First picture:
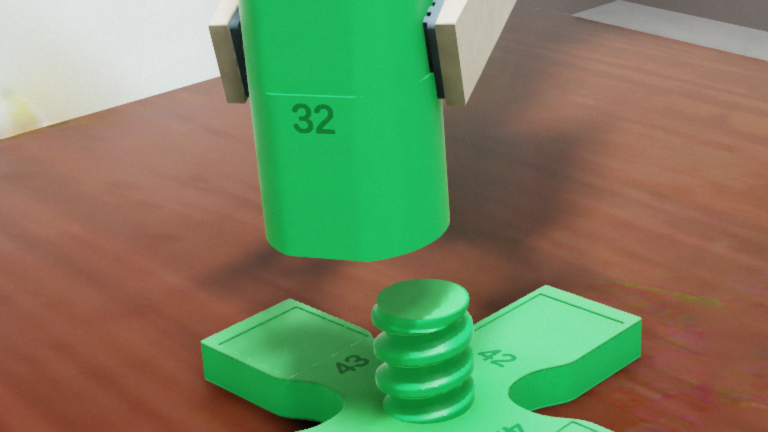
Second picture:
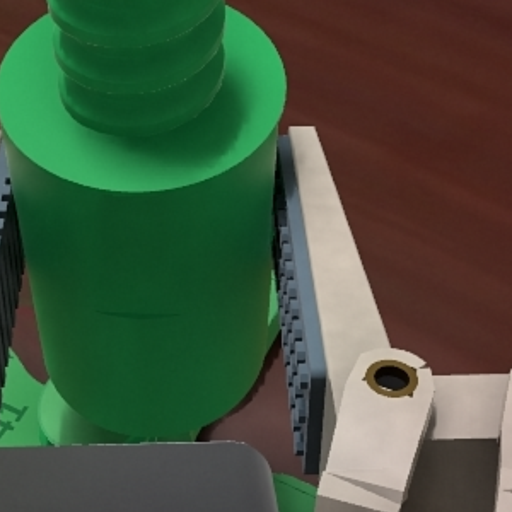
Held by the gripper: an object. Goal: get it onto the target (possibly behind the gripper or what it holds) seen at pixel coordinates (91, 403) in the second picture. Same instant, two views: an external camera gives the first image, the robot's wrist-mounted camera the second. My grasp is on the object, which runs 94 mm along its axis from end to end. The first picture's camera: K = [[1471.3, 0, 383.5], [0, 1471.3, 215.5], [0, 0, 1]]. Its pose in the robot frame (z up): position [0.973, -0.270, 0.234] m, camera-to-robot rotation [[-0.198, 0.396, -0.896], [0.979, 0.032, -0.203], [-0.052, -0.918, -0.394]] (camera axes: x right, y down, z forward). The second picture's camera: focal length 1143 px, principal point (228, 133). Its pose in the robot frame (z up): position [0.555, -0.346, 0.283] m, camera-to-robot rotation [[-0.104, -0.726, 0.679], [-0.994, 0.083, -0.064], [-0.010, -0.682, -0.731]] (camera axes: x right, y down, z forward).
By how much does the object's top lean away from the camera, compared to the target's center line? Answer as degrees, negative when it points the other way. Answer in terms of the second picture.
0
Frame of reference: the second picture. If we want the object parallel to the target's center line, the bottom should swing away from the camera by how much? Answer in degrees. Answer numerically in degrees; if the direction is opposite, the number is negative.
0
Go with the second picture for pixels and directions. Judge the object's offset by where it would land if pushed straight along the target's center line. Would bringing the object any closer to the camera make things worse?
No
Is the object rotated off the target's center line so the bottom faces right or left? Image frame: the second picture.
Left
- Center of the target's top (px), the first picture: (422, 298)
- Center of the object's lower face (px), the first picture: (357, 224)
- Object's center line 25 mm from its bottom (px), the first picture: (348, 120)
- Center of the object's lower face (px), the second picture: (155, 335)
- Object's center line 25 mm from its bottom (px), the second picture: (150, 255)
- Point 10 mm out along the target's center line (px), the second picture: (86, 377)
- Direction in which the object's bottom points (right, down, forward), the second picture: [-0.02, 0.68, 0.73]
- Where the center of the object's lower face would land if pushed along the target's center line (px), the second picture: (160, 388)
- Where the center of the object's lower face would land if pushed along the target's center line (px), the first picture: (362, 300)
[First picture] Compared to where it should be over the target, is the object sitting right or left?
left
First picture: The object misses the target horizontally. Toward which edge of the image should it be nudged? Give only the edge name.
right
